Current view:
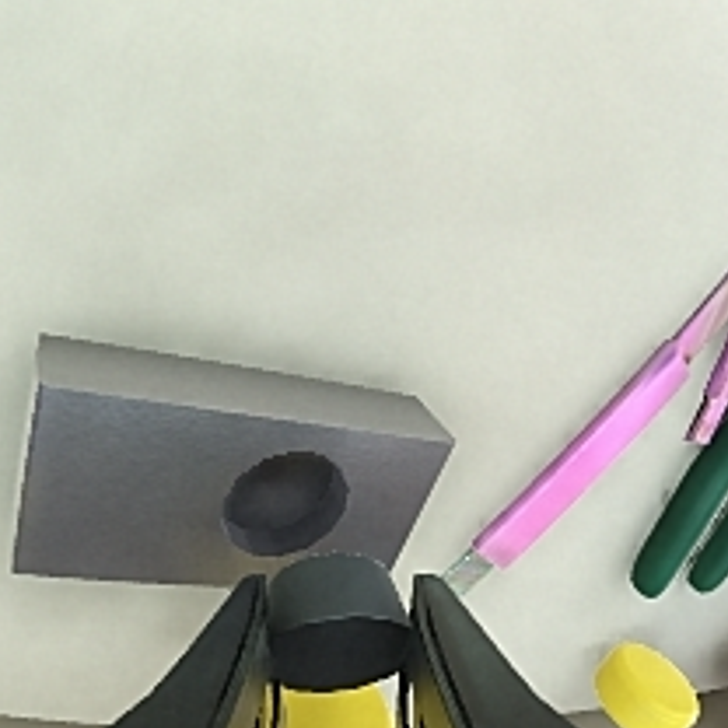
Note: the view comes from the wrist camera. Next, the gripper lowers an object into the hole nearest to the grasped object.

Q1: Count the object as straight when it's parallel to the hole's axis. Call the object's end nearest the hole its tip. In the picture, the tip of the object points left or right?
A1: right

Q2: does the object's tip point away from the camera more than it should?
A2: no

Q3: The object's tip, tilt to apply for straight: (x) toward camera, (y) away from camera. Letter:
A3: y

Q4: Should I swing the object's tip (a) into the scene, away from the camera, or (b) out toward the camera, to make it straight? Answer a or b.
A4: a
